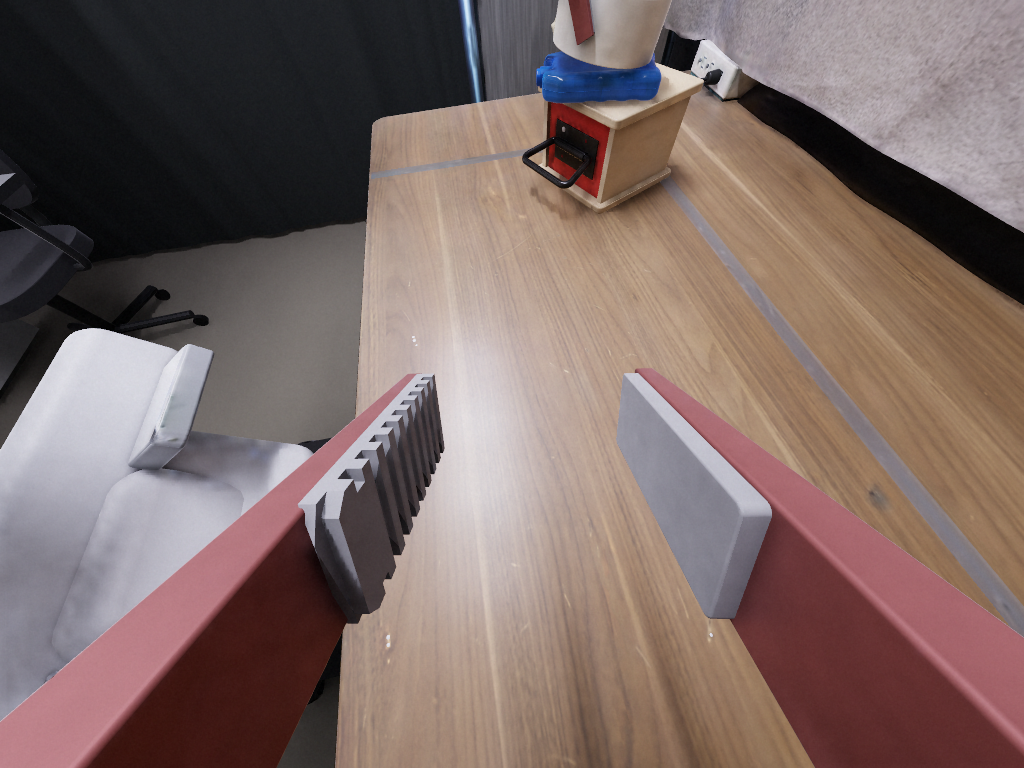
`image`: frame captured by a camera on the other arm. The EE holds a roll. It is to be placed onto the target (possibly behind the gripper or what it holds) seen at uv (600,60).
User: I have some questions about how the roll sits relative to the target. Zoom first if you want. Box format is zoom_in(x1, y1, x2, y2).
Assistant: zoom_in(500, 0, 700, 200)
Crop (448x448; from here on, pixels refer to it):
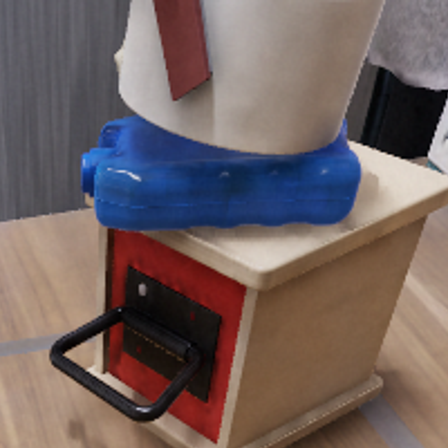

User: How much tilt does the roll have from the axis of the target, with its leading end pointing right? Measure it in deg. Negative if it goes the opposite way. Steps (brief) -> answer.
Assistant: Leading end at (226, 106)
30 mm back along its center line: (248, 17)
If it were straight, that would be at (238, 17)
The difference has a component of 9.5 px right
At about 2.12 px/mm, that's 9.5 / 2.12 = 4.5 mm
Its back end leans asin(4.5 / 30) = 9° that way, so its leading end points left
Final answer: -9

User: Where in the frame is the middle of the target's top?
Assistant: (225, 135)

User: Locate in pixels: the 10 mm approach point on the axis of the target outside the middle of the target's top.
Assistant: (229, 108)

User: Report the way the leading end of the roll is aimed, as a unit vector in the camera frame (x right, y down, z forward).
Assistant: [-0.10, 0.46, 0.88]

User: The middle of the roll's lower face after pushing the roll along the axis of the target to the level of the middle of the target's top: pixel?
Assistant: (223, 131)
